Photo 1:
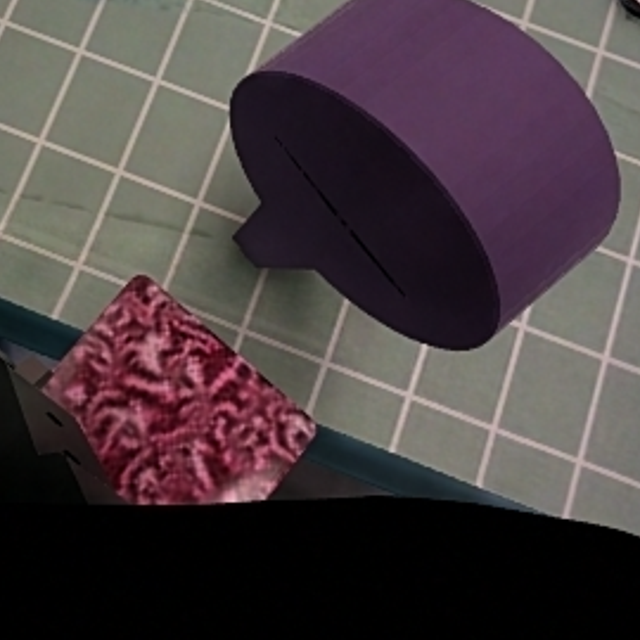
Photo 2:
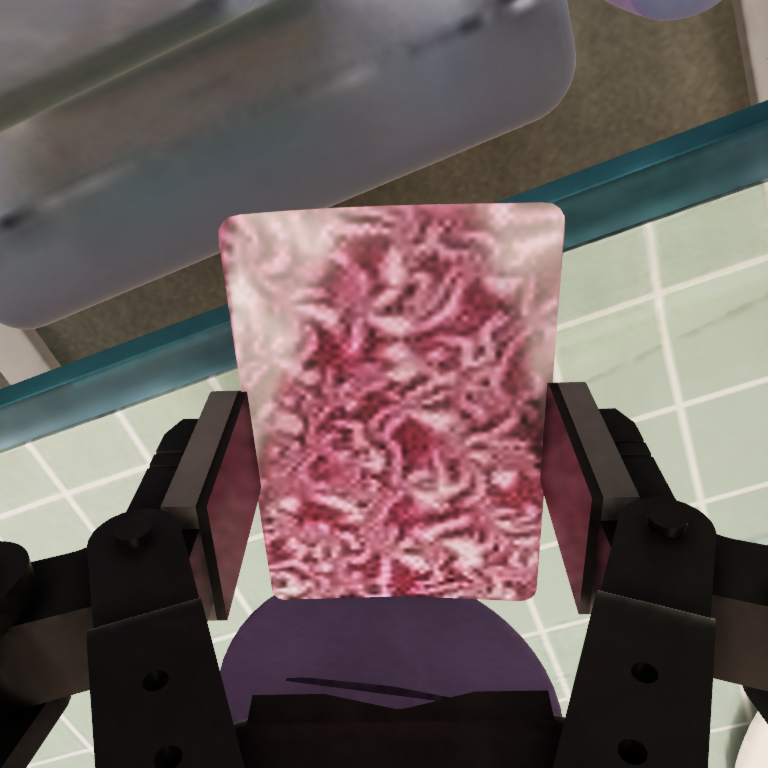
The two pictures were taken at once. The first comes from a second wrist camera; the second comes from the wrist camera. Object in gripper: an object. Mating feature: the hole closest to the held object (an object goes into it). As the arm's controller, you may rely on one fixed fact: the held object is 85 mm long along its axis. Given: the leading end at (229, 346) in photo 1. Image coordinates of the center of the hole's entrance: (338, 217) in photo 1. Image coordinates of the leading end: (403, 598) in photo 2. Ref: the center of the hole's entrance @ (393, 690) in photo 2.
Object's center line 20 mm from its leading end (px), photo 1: (174, 412)
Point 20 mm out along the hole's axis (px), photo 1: (282, 262)
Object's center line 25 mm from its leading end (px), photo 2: (400, 506)
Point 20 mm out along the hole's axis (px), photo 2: (407, 637)
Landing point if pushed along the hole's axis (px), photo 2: (370, 737)
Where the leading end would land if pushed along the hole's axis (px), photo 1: (378, 225)

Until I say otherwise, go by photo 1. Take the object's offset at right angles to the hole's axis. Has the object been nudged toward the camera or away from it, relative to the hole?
Toward it

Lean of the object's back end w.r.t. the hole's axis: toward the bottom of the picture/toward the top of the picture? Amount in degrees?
11.3° down

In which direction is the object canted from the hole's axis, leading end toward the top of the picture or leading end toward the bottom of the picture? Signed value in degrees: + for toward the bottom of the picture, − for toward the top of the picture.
-11.3

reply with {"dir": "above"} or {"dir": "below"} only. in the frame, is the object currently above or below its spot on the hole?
{"dir": "below"}

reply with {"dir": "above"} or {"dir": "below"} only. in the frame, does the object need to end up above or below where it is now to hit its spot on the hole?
{"dir": "above"}
